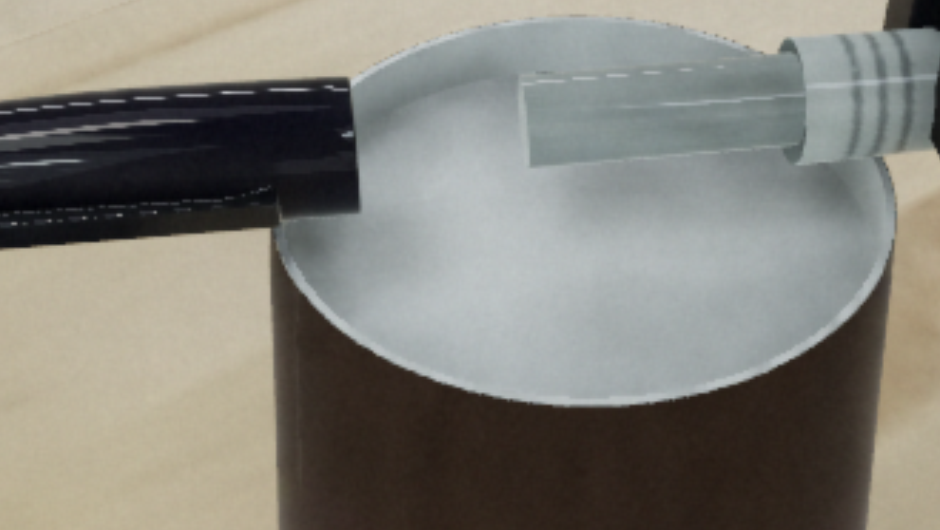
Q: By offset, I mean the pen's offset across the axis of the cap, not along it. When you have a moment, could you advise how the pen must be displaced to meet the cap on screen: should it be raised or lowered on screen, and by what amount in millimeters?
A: Lowered, 1 mm
